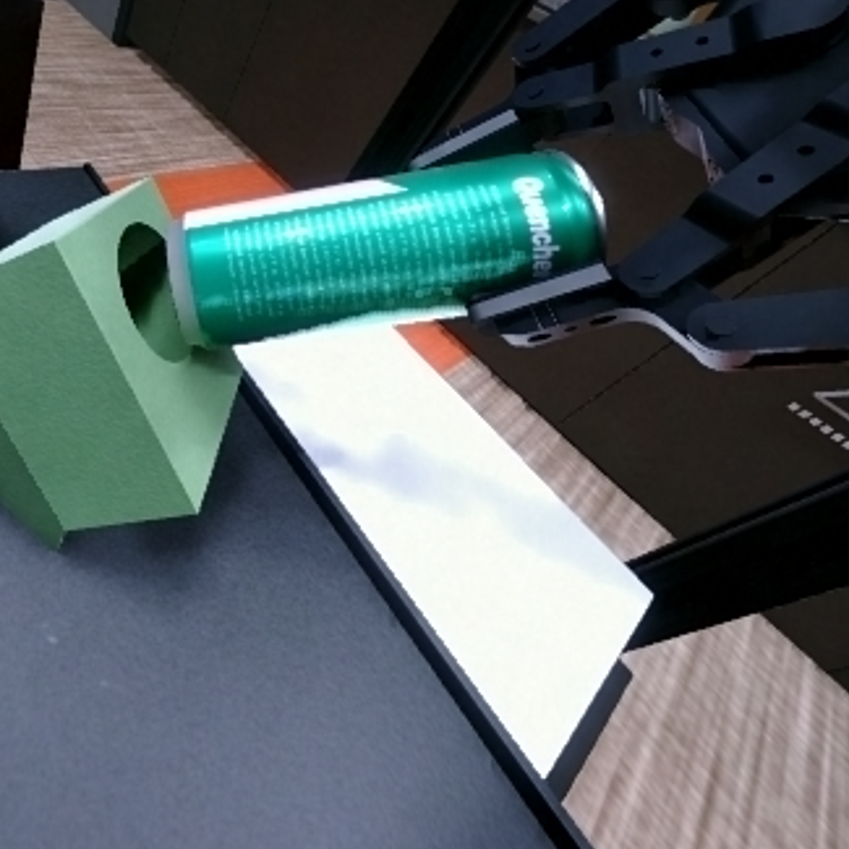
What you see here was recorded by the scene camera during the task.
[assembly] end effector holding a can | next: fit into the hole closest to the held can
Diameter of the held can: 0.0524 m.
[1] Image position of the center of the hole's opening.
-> (160, 290)
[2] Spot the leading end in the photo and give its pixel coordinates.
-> (178, 283)
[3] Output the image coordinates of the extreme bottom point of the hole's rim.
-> (184, 360)
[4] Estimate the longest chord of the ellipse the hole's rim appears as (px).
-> 147 px
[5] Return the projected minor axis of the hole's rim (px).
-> 66 px
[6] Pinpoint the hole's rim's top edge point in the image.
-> (136, 222)
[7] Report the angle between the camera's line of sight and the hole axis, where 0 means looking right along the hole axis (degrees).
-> 64°
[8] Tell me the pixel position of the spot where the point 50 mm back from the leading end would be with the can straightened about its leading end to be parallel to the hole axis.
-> (304, 239)
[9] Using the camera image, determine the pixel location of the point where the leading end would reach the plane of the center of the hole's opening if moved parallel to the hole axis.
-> (159, 289)
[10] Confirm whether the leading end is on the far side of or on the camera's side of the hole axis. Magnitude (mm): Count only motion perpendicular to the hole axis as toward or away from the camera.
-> Unclear from this view: somewhere between 9.0 mm to the camera's side and 1.0 mm to the far side. A closer look or another angle would help.
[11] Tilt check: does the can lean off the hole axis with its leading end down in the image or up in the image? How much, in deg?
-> Up, 10°
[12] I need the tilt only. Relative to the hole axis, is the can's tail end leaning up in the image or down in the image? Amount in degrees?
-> Down, 10°
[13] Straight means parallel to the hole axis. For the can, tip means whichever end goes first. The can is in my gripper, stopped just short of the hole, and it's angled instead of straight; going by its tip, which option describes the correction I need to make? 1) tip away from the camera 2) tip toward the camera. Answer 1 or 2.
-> 1
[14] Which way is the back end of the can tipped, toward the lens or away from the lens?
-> Away from the lens
